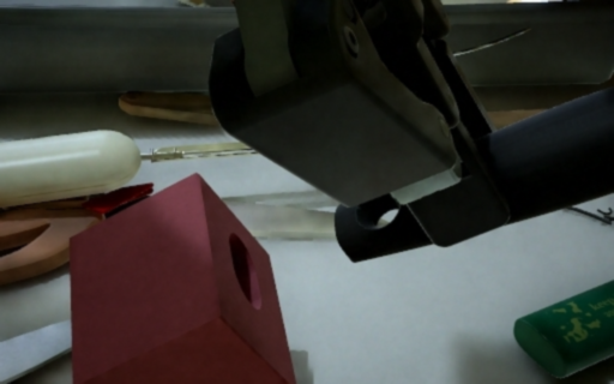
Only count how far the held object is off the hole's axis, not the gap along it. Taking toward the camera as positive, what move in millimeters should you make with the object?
10 mm

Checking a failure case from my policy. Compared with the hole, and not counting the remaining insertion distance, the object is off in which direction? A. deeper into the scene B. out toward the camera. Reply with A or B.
A

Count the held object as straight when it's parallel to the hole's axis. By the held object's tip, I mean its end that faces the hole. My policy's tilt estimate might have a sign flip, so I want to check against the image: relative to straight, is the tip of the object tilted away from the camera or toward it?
The tip is tilted away from the camera.

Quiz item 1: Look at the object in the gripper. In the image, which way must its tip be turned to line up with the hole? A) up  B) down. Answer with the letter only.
B

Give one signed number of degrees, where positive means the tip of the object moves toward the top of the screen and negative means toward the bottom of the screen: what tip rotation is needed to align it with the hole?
-6

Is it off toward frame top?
No
